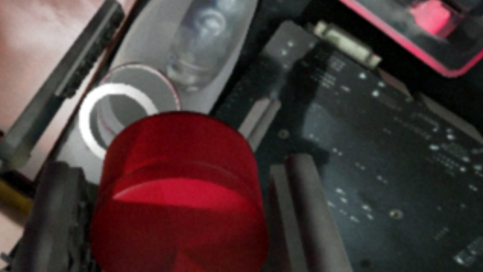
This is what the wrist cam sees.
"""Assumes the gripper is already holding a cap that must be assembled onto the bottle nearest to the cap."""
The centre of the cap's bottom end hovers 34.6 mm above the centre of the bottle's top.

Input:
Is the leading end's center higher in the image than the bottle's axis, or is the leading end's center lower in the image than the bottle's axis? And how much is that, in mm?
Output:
Higher, 5.2 mm
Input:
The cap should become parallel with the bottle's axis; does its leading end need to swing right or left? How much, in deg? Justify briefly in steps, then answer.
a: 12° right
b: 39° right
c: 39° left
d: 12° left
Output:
Leading end at (180, 175)
10 mm back along its center line: (179, 213)
If it were straight, that would be at (167, 201)
The difference has a component of 11.4 px right
At about 5.57 px/mm, that's 11.4 / 5.57 = 2.0 mm
Its tail end leans asin(2.0 / 10) = 12° that way, so its leading end points left
Answer: a
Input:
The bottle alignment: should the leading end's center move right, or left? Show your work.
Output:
Leading end at (180, 175), bottle at (119, 125)
Gap along the axis ≈ 34.6 mm
Pushed straight on, it lands at (208, 116)
Its miss has a component of 88.8 px right
Scale that way ≈ 3.53 px/mm
Offset = 88.8 / 3.53 = 25.2 mm
Answer: Left
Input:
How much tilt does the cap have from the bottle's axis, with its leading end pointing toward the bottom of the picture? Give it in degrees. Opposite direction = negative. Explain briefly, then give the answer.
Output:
Leading end at (180, 175)
10 mm back along its center line: (179, 213)
If it were straight, that would be at (167, 201)
The difference has a component of 12.1 px toward the bottom of the picture
At about 5.03 px/mm, that's 12.1 / 5.03 = 2.4 mm
Its tail end leans asin(2.4 / 10) = 14° that way, so its leading end points toward the top of the picture
Answer: -14
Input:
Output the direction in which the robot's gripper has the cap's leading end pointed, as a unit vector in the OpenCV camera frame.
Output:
[0.06, -0.49, 0.87]
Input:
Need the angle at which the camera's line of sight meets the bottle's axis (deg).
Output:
29°
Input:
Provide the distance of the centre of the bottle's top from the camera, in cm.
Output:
13.1 cm
